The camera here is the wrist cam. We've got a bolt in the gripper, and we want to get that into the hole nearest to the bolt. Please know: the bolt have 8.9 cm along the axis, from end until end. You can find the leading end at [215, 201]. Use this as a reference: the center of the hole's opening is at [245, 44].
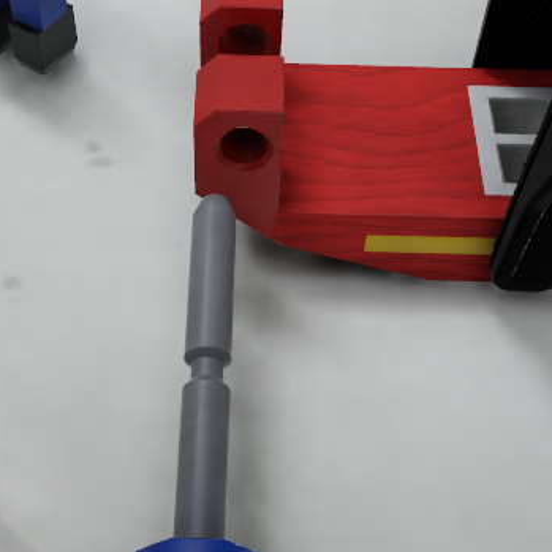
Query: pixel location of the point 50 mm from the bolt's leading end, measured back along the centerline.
[203, 444]
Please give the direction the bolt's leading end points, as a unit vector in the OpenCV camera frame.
[0.02, -0.86, 0.51]
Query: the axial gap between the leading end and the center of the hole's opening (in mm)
34.7 mm
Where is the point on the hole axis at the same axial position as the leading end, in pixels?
[243, 174]
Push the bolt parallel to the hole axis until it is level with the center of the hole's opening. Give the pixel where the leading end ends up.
[219, 73]
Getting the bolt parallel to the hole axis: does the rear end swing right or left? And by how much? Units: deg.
right, 1 degree
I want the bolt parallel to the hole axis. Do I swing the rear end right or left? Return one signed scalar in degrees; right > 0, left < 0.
+1
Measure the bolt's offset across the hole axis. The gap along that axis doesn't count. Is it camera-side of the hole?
No.
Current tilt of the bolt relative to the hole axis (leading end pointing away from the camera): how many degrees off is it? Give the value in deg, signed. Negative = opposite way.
-2
